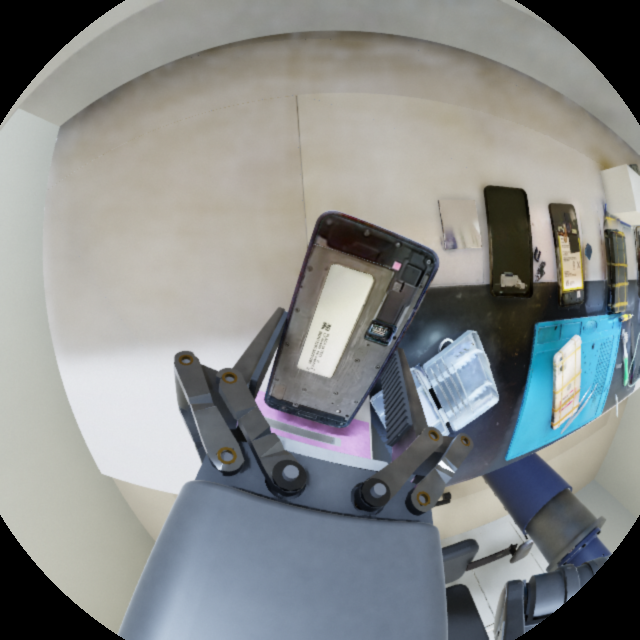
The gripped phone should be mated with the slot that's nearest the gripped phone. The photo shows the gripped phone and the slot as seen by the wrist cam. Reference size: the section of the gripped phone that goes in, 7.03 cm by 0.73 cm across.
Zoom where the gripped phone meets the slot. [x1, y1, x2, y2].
[70, 160, 430, 520]
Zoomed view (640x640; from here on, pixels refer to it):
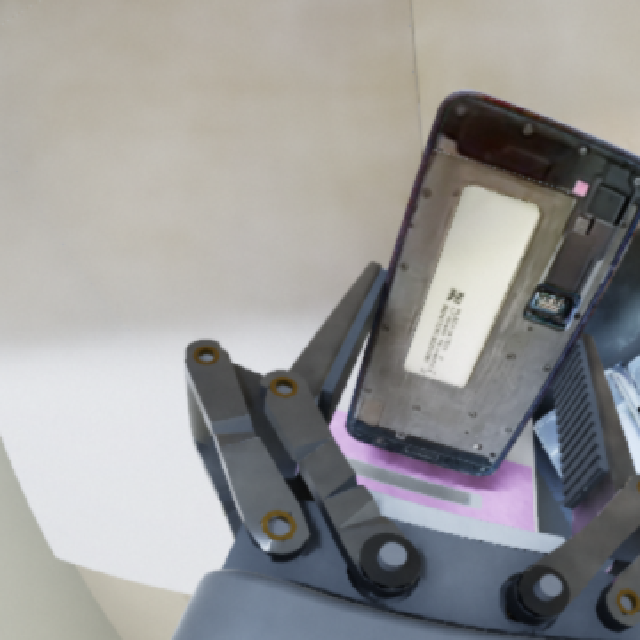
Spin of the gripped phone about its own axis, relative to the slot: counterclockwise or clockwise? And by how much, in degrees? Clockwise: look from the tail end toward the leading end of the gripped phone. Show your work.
Across its leading end, its midline runs from [352, 433] to [482, 473]
Matched to the slot, that would run from [351, 434] to [482, 472]
So it's rolled about 1° clockwise
Answer: 1 degree clockwise
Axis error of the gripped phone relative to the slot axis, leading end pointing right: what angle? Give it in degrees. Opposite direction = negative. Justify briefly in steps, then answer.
Leading end at [418, 454]
50 mm back along its center line: [453, 377]
If it were straight, that would be at [454, 376]
The difference has a component of 1.0 px left
At about 2.6 px/mm, that's 1.0 / 2.6 = 0.4 mm
Its tail end leans asin(0.4 / 50) = 0° that way
Answer: 0
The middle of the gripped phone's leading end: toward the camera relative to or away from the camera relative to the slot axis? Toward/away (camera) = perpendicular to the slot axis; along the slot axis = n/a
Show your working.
Leading end at [418, 454], slot at [402, 481]
Gap along the axis ≈ 25.4 mm
Pushed straight in, it lands at [403, 485]
Its miss has a component of 2.9 px toward the camera
Scale that way ≈ 1.57 px/mm
Offset = 2.9 / 1.57 = 1.8 mm
Answer: Toward
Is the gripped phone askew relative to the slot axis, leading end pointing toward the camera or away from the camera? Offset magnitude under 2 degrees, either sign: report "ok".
ok
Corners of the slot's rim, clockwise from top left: [335, 453], [471, 493], [470, 506], [331, 465]
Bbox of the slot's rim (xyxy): [331, 453, 471, 506]
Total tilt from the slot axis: 1 degree
